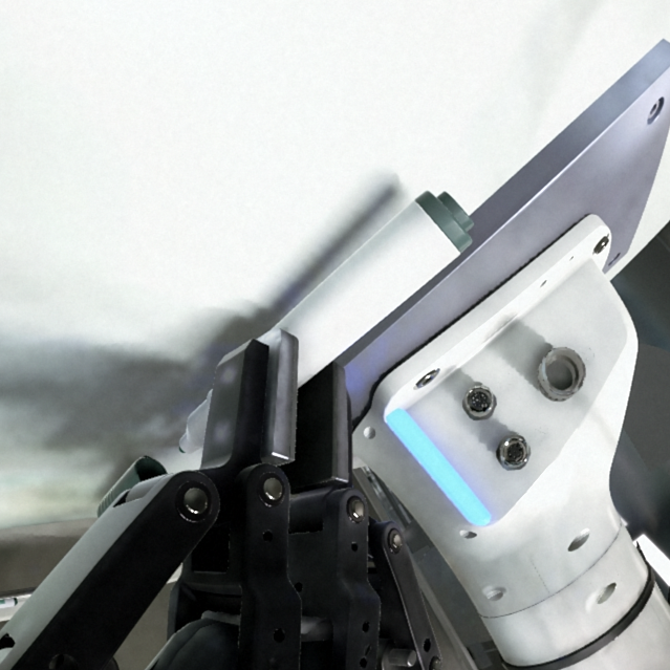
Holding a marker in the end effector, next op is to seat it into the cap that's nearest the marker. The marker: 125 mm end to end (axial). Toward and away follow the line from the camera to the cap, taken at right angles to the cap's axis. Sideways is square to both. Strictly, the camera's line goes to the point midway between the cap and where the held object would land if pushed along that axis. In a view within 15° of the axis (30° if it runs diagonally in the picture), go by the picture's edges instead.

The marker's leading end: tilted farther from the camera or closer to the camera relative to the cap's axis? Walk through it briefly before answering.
If it were straight, the marker would be seen about 49° from end-on
It's seen about 43° from end-on
Its tail end leans 49 - 43 = 6° closer to the camera, so its leading end points farther from the camera
=> farther

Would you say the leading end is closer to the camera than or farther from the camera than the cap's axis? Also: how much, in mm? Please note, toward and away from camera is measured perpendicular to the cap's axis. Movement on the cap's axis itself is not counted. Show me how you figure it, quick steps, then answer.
Leading end at (181, 450), cap at (152, 473)
Gap along the axis ≈ 23.1 mm
Pushed straight in, it lands at (152, 479)
Its miss has a component of 4.3 px closer to the camera
Scale that way ≈ 1.69 px/mm
Offset = 4.3 / 1.69 = 2.5 mm
=> 2.5 mm closer

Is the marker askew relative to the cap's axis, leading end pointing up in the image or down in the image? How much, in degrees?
2° up

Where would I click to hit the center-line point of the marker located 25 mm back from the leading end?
(218, 417)

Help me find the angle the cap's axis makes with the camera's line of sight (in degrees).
44

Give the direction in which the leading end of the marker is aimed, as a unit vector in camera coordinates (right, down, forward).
[-0.64, 0.55, 0.53]
